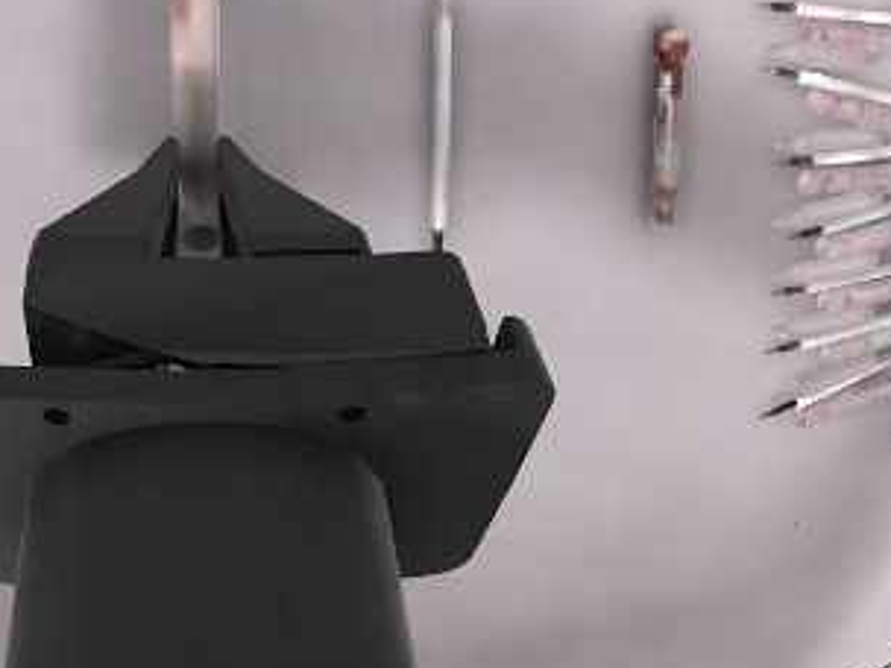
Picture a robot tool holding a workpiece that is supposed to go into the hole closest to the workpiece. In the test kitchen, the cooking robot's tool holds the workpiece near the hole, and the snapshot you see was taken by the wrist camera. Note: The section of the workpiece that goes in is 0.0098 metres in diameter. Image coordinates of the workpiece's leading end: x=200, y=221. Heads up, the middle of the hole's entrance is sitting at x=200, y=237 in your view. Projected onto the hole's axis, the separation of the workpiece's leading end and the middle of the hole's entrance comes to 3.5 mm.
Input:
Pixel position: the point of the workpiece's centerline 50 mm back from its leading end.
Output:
x=195, y=58
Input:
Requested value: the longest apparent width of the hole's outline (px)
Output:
40 px
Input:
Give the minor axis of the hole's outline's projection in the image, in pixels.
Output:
26 px
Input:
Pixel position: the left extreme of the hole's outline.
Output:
x=180, y=238
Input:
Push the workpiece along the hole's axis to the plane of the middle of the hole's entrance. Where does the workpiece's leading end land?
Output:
x=200, y=231
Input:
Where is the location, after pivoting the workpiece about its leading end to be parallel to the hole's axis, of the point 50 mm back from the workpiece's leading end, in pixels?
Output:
x=194, y=55
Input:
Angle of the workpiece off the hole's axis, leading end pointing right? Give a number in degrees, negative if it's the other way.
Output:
0
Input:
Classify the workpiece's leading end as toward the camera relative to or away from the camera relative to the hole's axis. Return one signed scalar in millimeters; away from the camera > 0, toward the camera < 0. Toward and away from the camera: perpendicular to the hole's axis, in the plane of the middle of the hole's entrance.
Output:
+2.8
